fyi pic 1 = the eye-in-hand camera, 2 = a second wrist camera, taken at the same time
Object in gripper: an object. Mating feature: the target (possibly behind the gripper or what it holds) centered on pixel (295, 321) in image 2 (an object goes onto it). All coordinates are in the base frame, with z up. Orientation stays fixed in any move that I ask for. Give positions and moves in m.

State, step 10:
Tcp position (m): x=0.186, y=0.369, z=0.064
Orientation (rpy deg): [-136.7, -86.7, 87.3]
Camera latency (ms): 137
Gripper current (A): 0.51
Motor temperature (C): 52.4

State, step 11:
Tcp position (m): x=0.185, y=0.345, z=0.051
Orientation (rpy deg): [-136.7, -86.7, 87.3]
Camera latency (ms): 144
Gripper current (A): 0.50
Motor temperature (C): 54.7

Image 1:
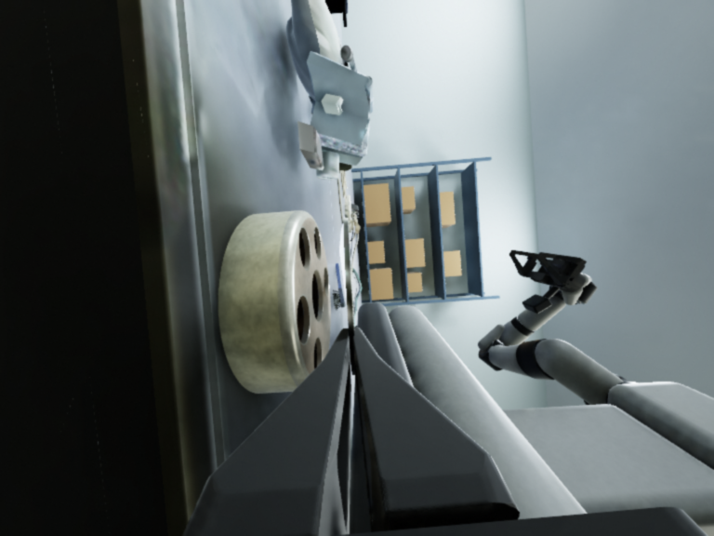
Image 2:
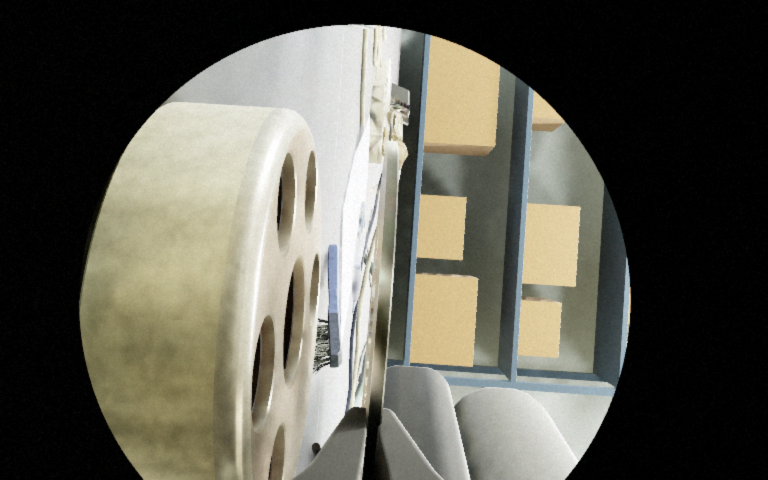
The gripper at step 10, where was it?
x=0.186, y=0.369, z=0.064

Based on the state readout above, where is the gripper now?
x=0.185, y=0.345, z=0.051

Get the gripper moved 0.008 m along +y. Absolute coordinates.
x=0.185, y=0.353, z=0.051
